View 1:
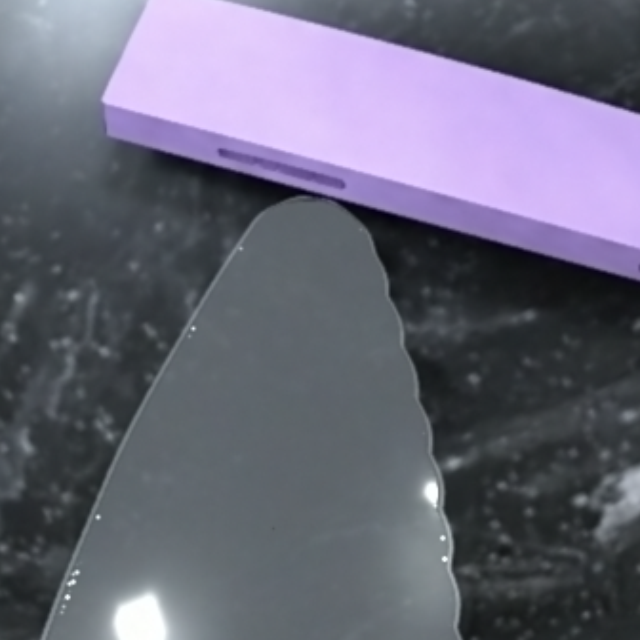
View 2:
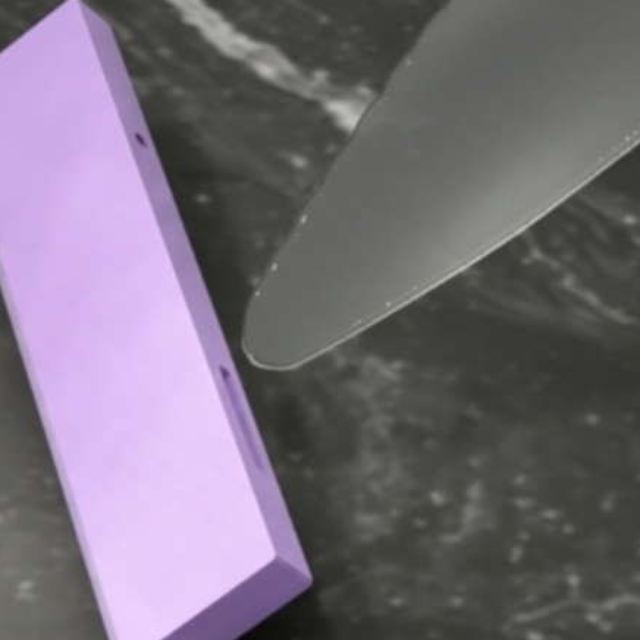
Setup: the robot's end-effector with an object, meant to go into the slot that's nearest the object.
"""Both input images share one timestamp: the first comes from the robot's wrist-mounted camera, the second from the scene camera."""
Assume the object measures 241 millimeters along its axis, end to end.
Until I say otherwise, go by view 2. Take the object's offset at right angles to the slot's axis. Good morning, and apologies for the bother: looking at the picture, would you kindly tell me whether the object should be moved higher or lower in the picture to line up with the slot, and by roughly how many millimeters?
Lower, by 8.0 mm

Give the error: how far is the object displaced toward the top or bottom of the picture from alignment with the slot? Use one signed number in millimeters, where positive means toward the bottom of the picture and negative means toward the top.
-8.0 mm

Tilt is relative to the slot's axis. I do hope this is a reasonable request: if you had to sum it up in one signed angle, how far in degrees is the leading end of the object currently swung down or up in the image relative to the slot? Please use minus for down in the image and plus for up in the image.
-6°

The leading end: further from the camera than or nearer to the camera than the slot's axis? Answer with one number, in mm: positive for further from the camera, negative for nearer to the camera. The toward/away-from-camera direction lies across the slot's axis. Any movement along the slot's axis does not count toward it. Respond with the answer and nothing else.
2.6

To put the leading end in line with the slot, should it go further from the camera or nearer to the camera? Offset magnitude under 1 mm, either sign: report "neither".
nearer

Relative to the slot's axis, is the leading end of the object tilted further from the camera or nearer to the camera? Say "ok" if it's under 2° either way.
nearer

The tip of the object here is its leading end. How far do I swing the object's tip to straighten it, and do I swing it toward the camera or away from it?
5°, away from the camera

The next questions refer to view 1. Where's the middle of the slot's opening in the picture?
[280, 168]

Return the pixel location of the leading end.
[316, 196]

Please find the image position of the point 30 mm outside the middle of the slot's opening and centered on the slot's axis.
[233, 317]

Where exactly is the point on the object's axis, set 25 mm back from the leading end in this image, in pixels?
[299, 330]

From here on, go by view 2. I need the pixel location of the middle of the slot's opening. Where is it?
[241, 418]

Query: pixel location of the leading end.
[245, 354]

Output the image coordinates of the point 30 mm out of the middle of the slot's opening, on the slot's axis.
[388, 311]

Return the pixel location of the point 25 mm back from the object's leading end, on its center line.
[359, 250]

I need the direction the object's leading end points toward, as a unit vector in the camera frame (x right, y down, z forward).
[-0.73, 0.66, 0.18]

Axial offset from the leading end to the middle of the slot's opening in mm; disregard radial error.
6.0 mm

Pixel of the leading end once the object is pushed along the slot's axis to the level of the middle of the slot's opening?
[216, 375]

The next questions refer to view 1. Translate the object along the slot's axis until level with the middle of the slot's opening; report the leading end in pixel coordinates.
[324, 167]
